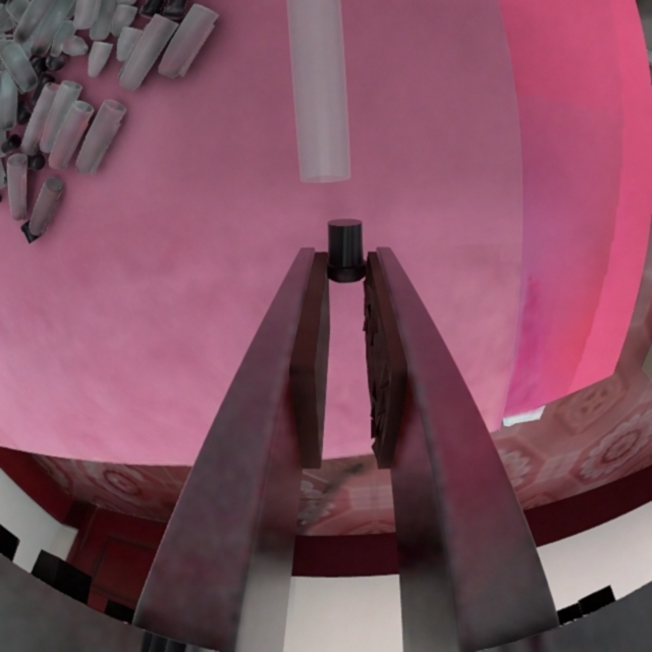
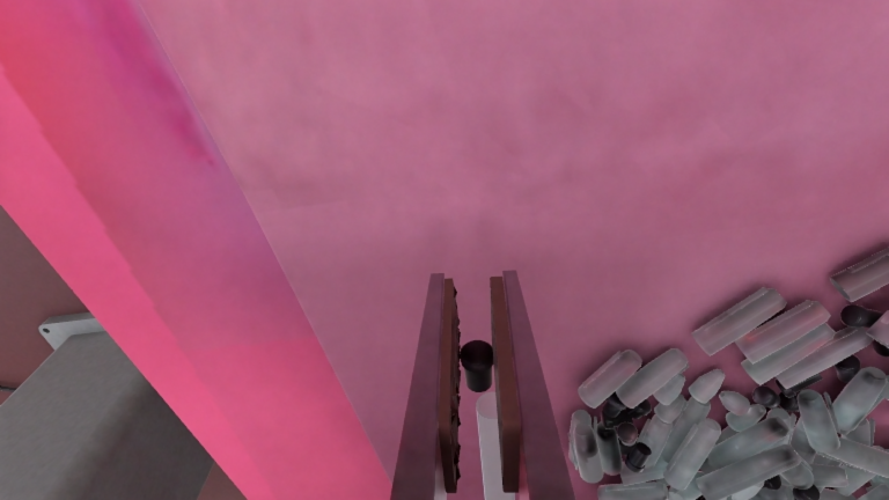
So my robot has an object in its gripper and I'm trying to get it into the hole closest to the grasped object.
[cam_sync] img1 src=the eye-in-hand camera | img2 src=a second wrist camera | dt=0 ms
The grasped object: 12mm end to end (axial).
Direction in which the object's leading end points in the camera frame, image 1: [-0.05, -0.87, -0.50]
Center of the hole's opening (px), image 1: (325, 178)
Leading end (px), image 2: (479, 381)
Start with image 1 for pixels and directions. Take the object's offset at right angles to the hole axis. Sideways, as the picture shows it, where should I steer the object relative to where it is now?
Further left
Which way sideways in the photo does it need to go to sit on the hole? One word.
left
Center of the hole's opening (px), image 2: (493, 405)
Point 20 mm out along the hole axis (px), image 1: (331, 272)
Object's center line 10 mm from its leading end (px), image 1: (346, 268)
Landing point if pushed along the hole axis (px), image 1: (342, 177)
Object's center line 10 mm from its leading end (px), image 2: (477, 355)
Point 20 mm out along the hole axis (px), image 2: (489, 350)
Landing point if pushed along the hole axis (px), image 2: (481, 405)
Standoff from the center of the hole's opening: 9.1 mm
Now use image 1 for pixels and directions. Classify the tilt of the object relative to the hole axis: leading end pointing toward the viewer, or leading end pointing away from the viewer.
Away
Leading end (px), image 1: (344, 222)
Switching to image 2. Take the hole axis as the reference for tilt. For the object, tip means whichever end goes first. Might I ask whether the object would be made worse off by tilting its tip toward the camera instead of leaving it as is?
No
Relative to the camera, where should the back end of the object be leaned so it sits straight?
Away from the camera
